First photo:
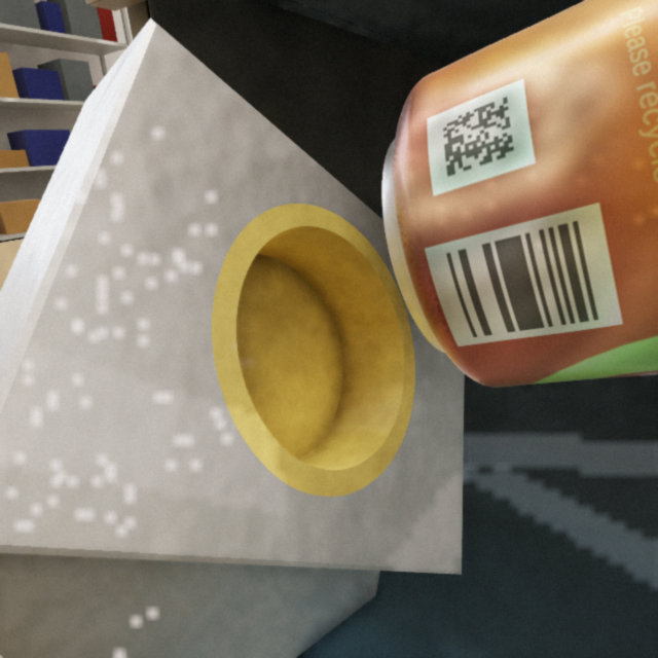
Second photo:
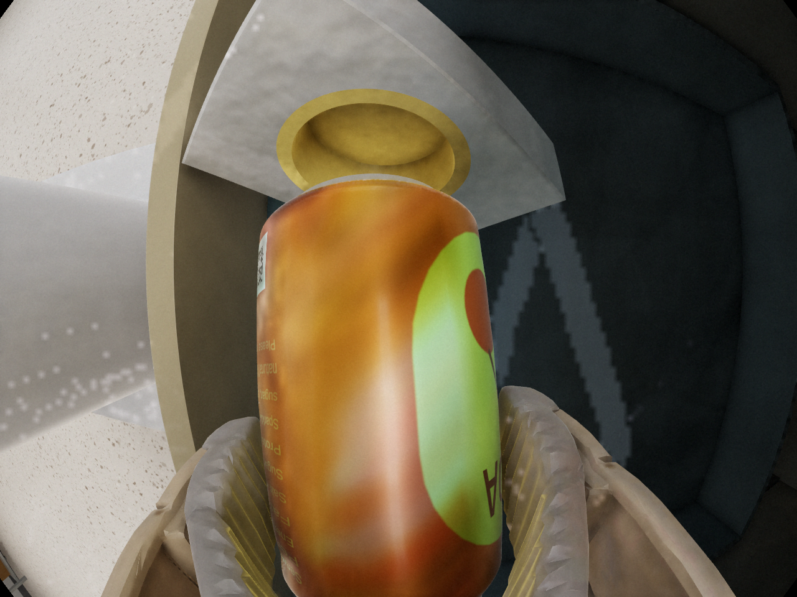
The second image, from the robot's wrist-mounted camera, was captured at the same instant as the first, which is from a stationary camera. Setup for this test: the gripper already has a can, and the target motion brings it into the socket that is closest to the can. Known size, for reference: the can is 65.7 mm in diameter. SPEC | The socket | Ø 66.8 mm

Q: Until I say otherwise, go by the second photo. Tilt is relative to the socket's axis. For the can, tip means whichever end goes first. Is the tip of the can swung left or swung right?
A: It's swung left.

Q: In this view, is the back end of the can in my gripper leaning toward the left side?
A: No

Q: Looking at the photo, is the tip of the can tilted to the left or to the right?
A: To the left.

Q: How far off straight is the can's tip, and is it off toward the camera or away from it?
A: 3.1°, toward the camera

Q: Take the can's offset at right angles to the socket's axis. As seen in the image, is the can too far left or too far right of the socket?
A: Too far right

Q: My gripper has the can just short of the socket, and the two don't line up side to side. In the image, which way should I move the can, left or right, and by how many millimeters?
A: Left, 0.8 mm

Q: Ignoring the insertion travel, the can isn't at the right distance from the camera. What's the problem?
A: It's too close to the camera.

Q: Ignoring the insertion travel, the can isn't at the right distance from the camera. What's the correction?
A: Move it farther from the camera.
